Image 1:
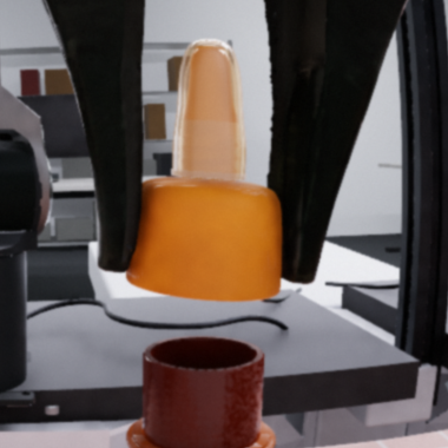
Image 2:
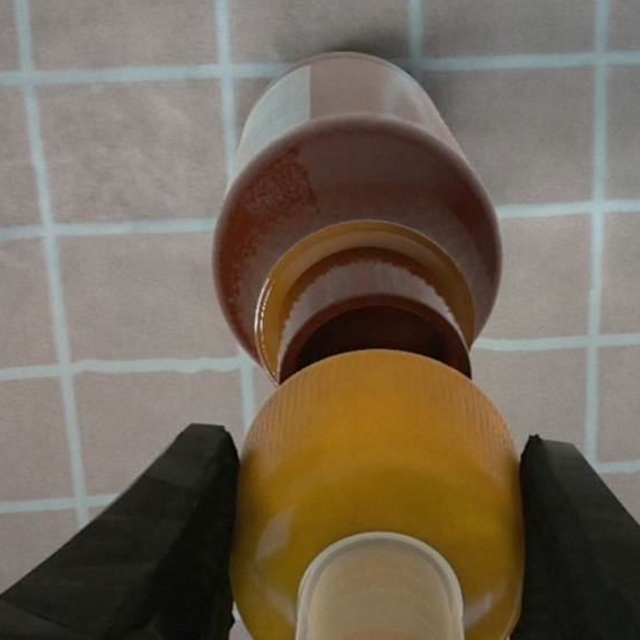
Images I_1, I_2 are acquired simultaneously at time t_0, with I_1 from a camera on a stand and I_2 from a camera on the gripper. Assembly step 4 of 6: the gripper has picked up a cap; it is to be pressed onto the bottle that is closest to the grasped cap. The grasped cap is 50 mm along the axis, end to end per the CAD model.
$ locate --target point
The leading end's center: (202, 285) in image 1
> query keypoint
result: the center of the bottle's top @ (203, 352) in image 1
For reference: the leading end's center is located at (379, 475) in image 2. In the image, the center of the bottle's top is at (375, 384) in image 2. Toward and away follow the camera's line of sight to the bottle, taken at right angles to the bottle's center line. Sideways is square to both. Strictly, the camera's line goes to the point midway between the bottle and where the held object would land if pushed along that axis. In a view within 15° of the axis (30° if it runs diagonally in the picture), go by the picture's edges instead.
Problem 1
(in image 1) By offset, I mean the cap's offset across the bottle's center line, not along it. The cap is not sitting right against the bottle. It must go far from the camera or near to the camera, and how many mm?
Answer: Near to the camera, by 5.3 mm.

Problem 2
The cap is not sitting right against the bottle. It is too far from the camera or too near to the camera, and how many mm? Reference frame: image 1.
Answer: Too far from the camera, by 5.3 mm.

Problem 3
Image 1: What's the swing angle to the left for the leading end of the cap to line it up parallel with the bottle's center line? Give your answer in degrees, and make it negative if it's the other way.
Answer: -4.5

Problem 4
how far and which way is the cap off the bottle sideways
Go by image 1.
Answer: 0.6 mm left

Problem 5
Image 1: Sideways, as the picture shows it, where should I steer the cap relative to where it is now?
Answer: Further right
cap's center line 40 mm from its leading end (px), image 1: (214, 87)
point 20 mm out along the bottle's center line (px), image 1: (206, 253)
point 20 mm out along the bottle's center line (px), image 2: (387, 468)
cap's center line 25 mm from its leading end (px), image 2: (374, 622)
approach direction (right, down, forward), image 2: [-0.09, -0.26, 0.96]
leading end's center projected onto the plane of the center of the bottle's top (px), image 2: (373, 423)
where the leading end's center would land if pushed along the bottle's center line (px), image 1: (201, 344)
